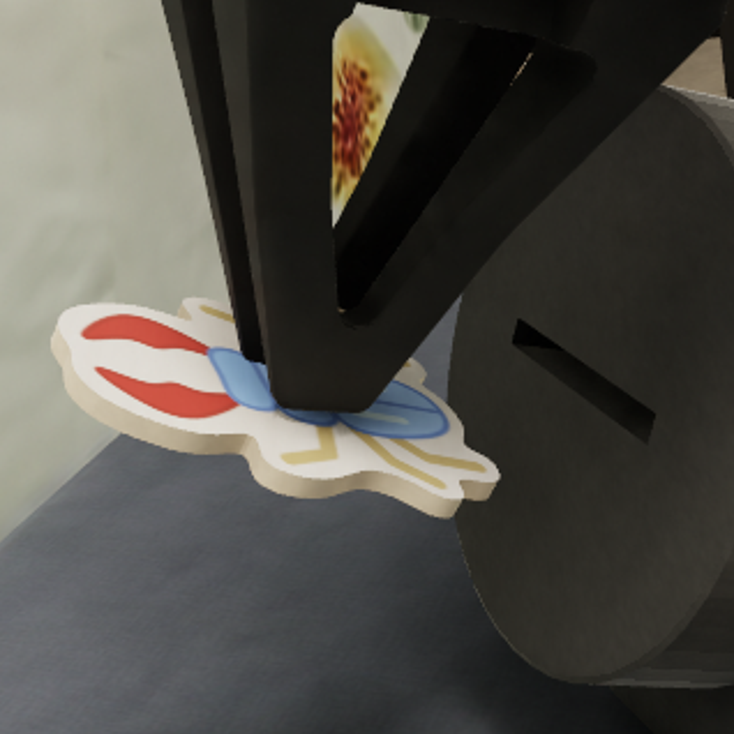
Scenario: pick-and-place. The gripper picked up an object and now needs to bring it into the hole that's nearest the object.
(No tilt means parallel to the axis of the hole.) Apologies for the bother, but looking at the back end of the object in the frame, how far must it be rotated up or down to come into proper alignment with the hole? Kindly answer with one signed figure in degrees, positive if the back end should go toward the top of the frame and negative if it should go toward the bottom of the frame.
-3°
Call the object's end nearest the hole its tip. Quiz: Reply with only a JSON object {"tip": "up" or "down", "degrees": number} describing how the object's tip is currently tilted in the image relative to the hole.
{"tip": "down", "degrees": 3}
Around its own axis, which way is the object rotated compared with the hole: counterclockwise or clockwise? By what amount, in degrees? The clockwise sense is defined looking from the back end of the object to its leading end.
clockwise, 13°
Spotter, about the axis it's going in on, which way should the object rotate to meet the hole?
Counterclockwise
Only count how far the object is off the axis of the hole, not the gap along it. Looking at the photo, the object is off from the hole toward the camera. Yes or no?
Yes
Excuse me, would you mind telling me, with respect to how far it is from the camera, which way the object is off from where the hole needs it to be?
Too near the camera
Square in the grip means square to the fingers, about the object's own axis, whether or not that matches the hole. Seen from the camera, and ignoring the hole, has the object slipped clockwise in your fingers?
Yes
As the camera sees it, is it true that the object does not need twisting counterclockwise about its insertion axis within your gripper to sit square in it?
No
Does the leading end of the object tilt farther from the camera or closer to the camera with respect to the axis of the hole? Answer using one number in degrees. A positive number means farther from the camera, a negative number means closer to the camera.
9
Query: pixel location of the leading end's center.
(453, 424)
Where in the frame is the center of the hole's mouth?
(576, 375)
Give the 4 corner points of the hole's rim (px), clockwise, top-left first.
(518, 317), (656, 413), (647, 445), (511, 343)
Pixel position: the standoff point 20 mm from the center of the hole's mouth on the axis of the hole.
(471, 362)
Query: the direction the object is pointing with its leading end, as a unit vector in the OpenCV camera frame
[0.85, 0.18, 0.49]
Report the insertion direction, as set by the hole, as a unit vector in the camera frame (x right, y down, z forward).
[0.93, 0.13, 0.35]
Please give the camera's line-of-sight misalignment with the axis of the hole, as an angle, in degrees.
59°
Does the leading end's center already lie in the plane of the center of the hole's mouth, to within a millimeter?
no
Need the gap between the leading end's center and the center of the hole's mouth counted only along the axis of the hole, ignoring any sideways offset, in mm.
25 mm
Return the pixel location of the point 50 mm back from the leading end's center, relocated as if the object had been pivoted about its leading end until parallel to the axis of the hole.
(149, 390)
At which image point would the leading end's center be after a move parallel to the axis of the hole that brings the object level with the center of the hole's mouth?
(588, 438)
